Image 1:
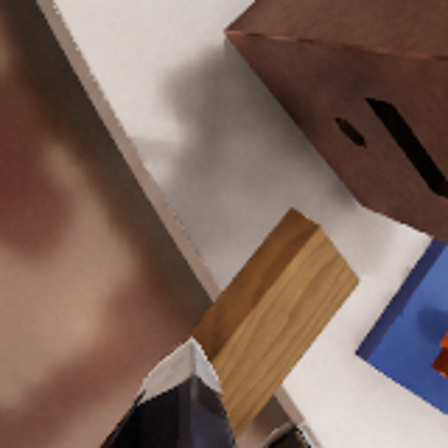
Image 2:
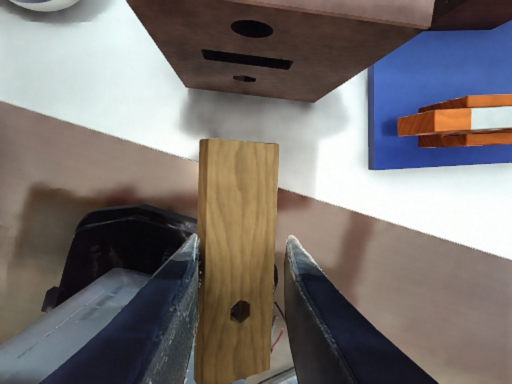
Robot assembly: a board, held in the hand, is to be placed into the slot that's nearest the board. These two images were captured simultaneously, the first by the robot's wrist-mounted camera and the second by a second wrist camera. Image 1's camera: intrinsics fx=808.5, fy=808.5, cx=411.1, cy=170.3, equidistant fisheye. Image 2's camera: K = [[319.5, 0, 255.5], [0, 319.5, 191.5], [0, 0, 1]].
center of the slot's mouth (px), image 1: (414, 151)
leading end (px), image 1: (328, 245)
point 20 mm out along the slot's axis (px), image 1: (347, 223)
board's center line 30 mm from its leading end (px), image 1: (231, 368)
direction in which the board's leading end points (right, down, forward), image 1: [0.59, -0.75, 0.29]
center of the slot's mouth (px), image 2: (247, 60)
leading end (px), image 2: (240, 141)
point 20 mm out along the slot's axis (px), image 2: (241, 123)
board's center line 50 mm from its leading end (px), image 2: (235, 290)
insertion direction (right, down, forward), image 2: [0.10, -0.99, -0.10]
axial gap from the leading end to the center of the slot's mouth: 0.026 m
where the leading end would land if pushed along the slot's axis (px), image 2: (248, 60)
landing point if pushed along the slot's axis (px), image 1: (414, 152)

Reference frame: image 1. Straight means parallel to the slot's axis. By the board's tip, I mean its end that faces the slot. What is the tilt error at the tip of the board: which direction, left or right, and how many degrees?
Left, 4.2°

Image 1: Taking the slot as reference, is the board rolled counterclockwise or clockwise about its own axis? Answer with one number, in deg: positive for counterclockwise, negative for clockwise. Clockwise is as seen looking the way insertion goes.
-26.2

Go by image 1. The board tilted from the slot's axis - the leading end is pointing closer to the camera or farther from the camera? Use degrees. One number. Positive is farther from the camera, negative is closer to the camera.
-0.1

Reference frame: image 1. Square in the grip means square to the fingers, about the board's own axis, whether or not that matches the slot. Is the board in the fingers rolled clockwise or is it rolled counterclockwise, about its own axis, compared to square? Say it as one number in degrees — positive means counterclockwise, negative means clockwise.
-26.9

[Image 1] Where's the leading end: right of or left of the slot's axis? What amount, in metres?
0.000 m

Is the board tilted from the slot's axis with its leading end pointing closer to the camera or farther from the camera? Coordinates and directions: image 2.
farther
